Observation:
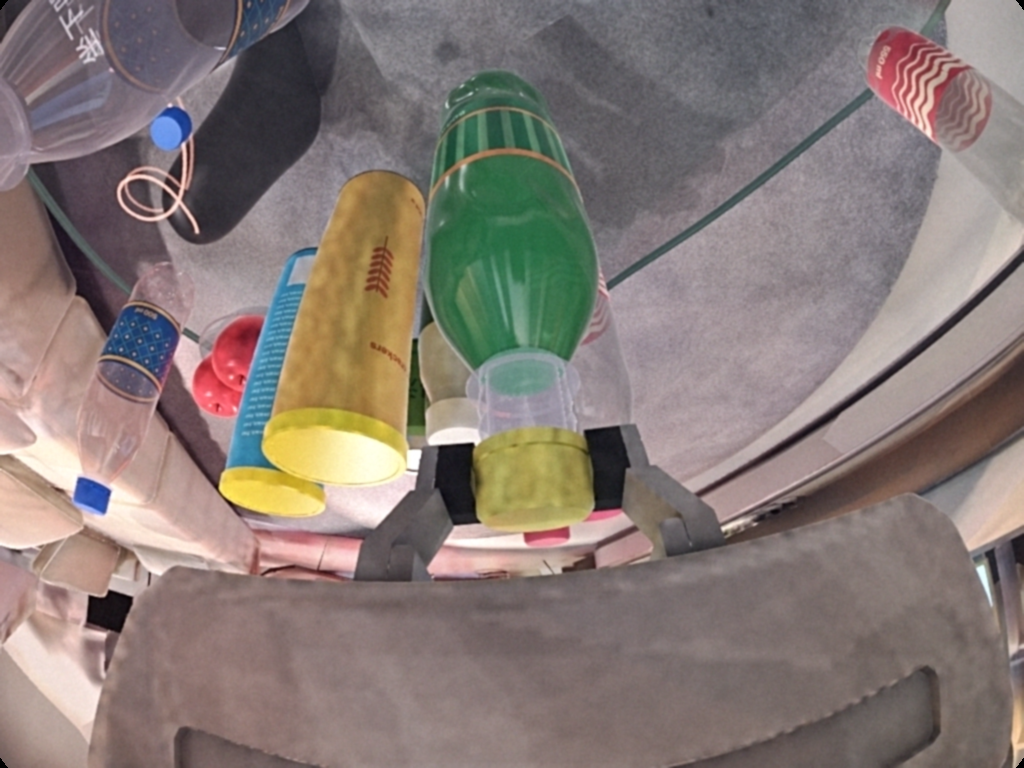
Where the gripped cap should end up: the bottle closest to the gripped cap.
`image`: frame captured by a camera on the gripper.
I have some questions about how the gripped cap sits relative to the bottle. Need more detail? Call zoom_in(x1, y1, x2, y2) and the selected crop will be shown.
zoom_in(450, 380, 660, 590)
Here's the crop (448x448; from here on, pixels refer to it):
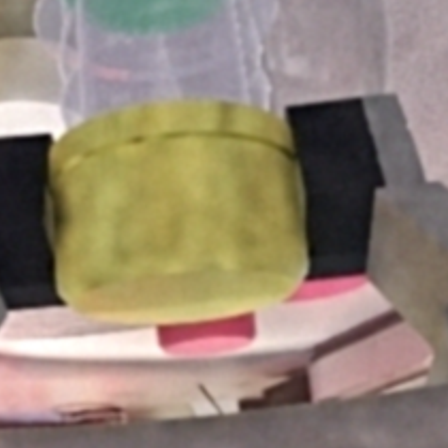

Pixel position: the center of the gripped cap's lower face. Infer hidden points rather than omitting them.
[171, 152]

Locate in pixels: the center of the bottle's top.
[168, 137]

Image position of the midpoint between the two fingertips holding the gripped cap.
[171, 143]

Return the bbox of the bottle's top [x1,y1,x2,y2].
[67, 90, 267, 176]

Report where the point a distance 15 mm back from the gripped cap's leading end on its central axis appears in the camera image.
[181, 265]

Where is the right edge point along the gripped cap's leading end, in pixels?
[292, 140]

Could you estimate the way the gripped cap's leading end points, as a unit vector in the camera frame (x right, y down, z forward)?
[-0.07, -0.85, 0.52]

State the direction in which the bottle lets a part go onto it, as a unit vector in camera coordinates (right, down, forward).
[-0.07, -0.84, 0.53]

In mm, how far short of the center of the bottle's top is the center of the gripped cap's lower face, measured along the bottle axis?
1 mm

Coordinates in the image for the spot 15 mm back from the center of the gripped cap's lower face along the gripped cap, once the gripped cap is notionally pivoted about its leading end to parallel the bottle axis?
[182, 265]

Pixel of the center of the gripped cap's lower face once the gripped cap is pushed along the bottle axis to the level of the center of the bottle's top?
[170, 141]

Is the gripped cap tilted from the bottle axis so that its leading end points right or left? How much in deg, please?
0 degrees

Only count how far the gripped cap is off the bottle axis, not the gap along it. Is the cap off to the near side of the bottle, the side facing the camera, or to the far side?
far

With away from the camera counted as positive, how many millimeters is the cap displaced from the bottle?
2 mm
